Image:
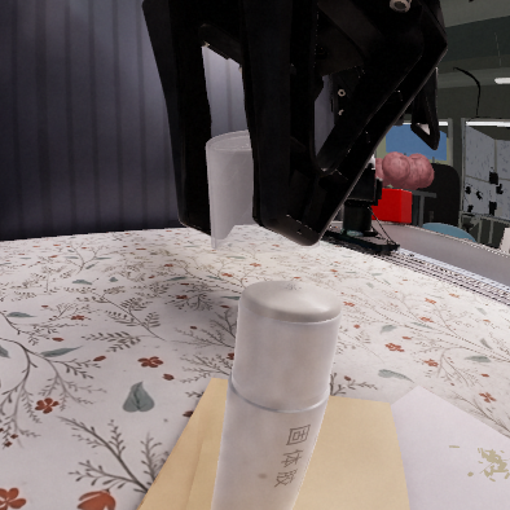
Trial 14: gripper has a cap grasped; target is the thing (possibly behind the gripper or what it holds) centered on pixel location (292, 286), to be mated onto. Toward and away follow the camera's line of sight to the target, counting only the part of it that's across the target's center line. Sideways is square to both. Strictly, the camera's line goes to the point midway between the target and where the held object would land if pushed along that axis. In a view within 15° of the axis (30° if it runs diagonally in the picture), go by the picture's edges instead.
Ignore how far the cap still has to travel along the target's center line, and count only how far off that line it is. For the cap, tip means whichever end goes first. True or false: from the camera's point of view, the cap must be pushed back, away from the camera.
False
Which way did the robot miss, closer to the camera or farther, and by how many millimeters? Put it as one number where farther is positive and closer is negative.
+9.1 mm
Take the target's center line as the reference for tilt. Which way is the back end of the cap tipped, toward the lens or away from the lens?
Away from the lens
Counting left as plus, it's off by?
6.9 mm
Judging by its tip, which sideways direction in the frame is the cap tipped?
Right
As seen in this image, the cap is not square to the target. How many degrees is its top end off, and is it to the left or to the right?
5 degrees, to the left
